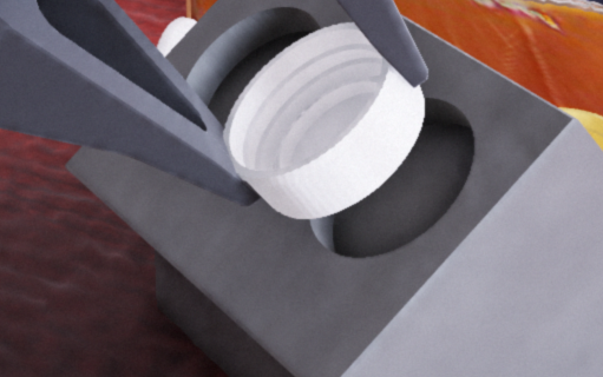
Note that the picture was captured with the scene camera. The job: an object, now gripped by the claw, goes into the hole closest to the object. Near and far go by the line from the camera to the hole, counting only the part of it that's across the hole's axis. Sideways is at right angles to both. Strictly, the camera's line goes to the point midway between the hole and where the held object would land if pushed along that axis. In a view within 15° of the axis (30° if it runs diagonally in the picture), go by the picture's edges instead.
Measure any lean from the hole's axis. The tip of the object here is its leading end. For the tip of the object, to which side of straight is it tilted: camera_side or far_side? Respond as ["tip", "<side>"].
["tip", "camera_side"]

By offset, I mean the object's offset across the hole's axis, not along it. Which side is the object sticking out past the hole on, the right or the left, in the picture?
left

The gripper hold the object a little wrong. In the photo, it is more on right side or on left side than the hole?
Left side

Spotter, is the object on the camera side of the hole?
Yes
